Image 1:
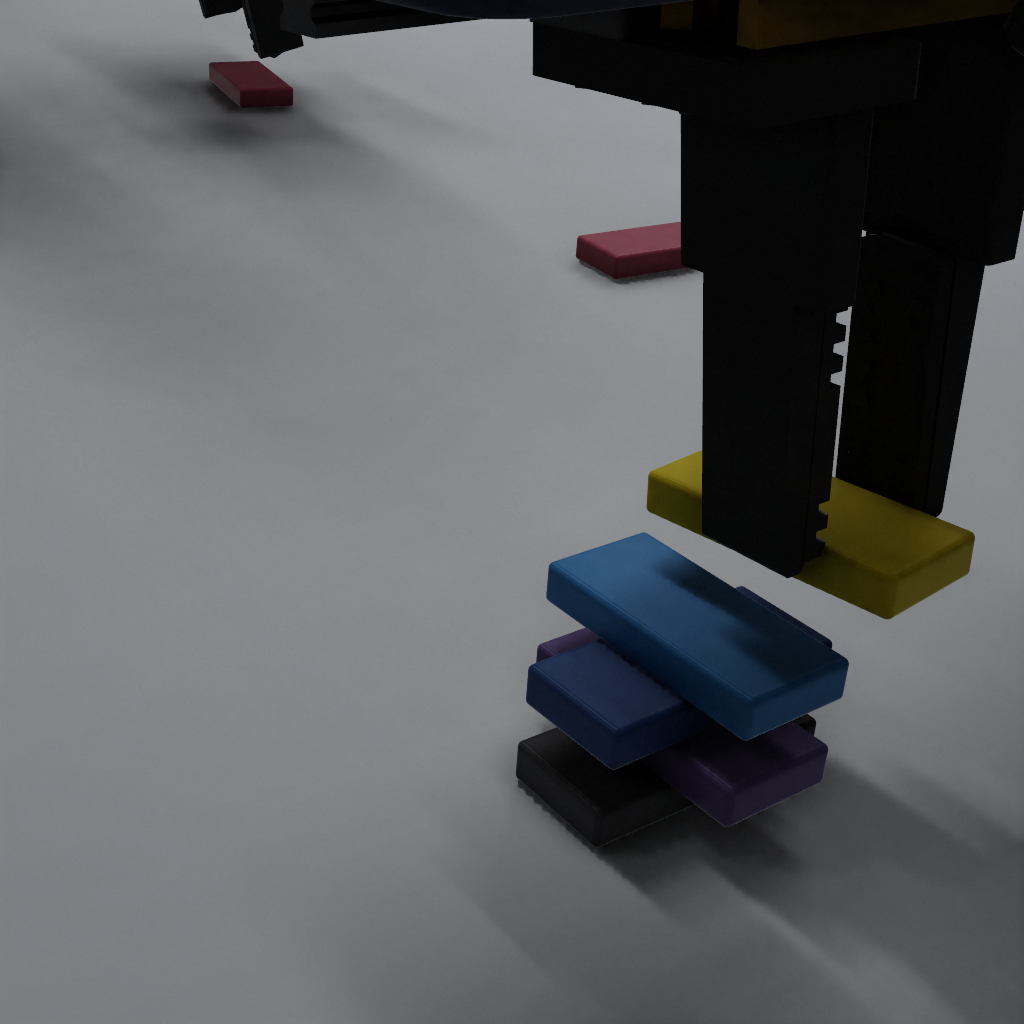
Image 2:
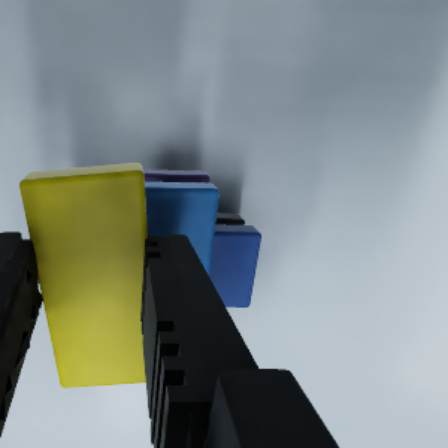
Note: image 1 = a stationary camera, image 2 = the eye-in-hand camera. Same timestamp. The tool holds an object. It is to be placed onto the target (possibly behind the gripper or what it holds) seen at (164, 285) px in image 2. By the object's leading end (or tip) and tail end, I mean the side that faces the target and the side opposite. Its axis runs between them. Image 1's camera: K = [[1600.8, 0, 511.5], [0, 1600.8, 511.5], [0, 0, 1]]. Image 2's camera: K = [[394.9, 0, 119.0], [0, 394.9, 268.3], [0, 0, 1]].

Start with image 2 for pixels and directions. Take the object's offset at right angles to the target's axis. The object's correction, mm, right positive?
13.6 mm

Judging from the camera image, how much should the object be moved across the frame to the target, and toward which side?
13.6 mm toward the right

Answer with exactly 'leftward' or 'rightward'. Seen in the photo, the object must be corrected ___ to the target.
rightward

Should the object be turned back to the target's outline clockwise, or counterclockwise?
clockwise

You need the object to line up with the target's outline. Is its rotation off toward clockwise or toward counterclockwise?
It's off toward counterclockwise.

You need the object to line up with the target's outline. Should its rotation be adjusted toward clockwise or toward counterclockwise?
It should be adjusted toward clockwise.

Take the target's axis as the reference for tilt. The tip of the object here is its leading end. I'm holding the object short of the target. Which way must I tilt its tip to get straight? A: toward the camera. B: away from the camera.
B

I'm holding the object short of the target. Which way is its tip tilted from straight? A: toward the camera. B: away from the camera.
A

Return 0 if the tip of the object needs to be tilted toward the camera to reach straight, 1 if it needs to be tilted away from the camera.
1

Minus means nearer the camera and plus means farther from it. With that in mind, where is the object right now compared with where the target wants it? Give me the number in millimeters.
-6.7 mm
